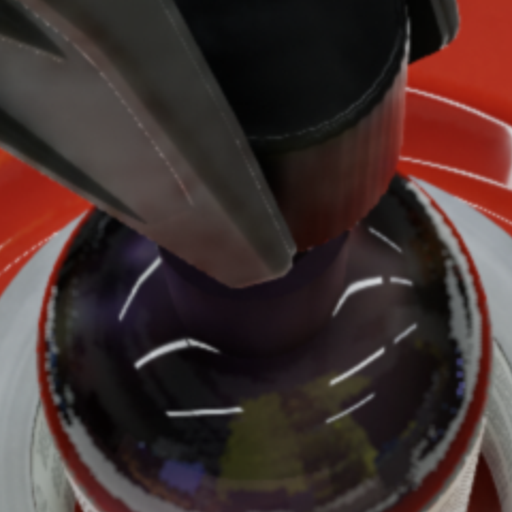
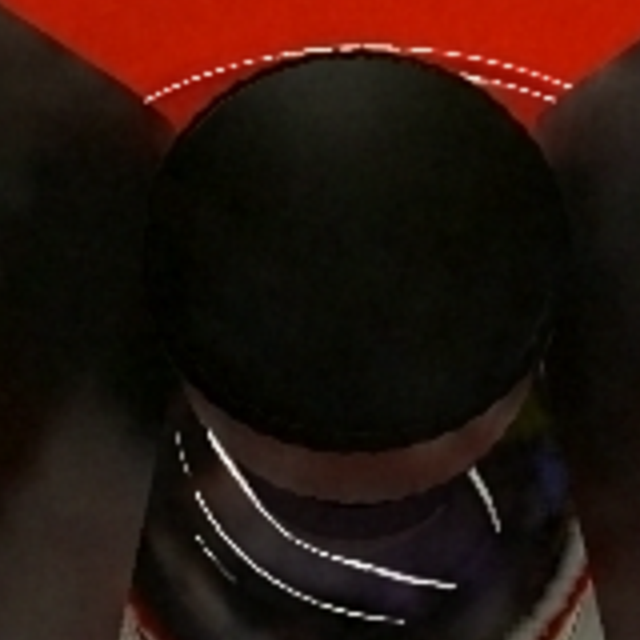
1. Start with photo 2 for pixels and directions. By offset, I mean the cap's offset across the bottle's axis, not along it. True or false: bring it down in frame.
True

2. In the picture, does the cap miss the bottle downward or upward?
It misses upward in the picture.
